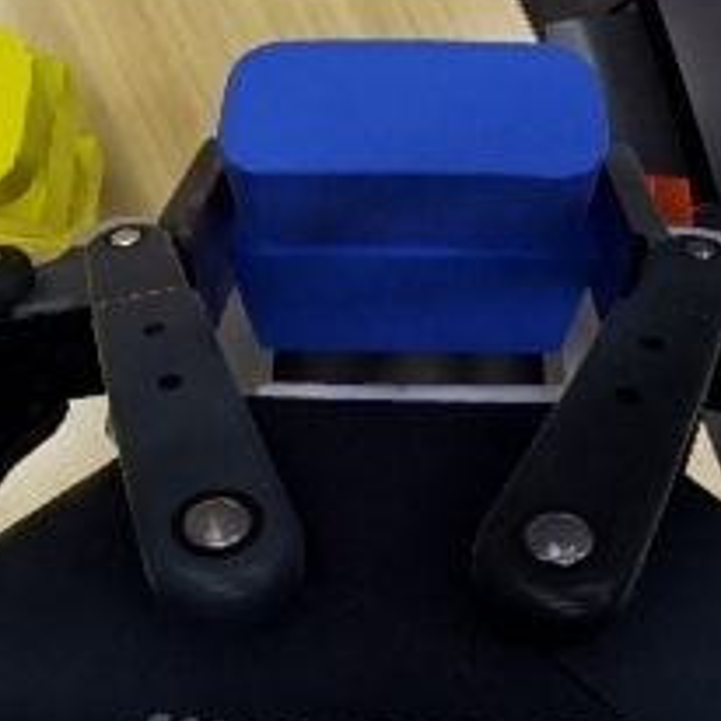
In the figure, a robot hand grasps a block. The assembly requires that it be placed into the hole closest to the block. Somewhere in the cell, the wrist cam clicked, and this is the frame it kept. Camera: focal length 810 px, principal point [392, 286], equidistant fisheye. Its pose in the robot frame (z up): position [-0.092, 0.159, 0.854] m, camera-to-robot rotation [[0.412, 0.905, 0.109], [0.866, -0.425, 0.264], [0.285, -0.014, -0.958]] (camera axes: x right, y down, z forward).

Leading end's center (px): [411, 284]
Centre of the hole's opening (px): [410, 314]
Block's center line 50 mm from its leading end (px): [412, 134]
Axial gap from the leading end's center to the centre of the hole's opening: 6.2 mm
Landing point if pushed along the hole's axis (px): [410, 299]

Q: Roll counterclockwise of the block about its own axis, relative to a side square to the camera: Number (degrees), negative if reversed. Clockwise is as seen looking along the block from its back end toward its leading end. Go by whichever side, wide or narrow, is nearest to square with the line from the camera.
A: -0.1

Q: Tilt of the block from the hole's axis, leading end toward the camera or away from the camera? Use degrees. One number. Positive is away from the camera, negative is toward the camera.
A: 3.4

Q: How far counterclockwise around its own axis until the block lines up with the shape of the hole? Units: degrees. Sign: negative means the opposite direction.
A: 0.3

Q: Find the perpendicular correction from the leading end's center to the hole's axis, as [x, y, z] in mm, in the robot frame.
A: [2.5, -2.0, 1.8]

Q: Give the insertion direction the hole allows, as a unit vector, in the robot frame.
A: [0.58, 0.00, -0.82]

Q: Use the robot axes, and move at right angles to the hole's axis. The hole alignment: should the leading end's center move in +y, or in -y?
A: -y

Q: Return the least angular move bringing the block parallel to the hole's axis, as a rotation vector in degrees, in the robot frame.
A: [-2, -3, -1]

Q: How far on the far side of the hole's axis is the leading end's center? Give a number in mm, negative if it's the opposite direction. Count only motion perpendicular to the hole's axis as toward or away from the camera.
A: 3.6
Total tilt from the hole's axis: 3.4°
